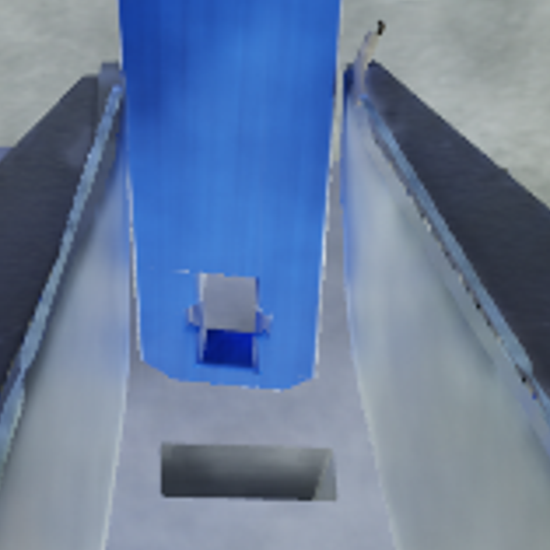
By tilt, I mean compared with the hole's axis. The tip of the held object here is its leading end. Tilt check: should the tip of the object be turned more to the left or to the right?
left
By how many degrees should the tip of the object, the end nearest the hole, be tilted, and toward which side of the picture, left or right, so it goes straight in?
6° to the left
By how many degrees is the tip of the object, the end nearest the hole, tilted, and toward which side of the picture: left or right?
6° to the right
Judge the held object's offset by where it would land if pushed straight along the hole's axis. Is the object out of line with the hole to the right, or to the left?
left
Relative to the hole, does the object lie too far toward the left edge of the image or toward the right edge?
It lies too far toward the left edge.
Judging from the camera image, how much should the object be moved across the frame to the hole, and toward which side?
4.2 mm toward the right
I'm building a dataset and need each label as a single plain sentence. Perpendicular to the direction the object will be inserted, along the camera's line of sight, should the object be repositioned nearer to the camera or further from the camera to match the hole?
It should be repositioned further from the camera.
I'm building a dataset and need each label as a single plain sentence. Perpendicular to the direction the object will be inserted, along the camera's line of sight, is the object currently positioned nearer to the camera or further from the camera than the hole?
It is positioned nearer to the camera.
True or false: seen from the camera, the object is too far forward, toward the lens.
True
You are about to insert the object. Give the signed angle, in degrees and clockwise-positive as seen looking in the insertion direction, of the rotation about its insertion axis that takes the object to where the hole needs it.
-9°
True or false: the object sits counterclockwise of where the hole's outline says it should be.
False.
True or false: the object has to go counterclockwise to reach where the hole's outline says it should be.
True.
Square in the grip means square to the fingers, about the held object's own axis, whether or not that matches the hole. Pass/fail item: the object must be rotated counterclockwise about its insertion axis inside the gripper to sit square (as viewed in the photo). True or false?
True
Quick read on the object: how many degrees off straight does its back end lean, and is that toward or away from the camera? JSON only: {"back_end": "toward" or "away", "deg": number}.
{"back_end": "toward", "deg": 3}
